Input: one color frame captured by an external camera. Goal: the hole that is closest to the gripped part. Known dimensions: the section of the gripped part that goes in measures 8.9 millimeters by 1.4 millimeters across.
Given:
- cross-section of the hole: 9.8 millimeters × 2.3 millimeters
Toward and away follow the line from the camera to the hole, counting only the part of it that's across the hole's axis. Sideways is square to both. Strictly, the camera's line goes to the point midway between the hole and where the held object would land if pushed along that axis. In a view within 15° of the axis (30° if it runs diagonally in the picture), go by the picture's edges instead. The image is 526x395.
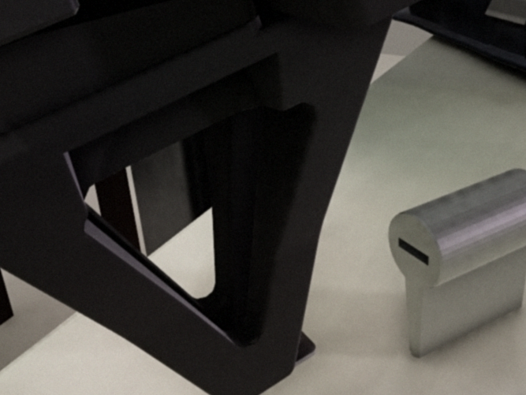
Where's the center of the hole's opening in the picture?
(413, 251)
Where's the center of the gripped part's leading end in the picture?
(306, 336)
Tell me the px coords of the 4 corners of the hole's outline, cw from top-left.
(398, 237), (428, 256), (428, 265), (398, 246)
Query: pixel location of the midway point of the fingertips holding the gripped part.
(249, 374)
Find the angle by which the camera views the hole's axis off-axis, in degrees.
56.9 degrees
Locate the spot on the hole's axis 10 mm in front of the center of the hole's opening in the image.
(376, 266)
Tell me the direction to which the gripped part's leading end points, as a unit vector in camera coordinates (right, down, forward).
[0.84, -0.40, 0.37]
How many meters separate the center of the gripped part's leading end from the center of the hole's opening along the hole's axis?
0.0283 m
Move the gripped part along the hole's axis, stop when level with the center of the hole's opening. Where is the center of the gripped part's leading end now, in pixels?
(414, 288)
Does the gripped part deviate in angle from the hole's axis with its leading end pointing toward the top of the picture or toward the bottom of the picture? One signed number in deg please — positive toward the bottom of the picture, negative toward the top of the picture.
-5.8
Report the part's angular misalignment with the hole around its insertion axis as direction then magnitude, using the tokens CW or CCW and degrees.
CW 12.6
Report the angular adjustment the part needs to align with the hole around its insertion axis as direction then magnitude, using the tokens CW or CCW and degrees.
CCW 12.6
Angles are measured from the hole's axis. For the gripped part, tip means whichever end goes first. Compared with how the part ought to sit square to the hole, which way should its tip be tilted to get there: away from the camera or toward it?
Away from the camera
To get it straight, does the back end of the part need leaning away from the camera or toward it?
Toward the camera
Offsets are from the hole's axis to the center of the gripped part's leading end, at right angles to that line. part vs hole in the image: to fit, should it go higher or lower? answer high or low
high
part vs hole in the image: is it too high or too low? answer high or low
low
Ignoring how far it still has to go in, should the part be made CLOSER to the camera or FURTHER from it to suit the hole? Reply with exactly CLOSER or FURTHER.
CLOSER
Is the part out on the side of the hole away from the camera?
Yes
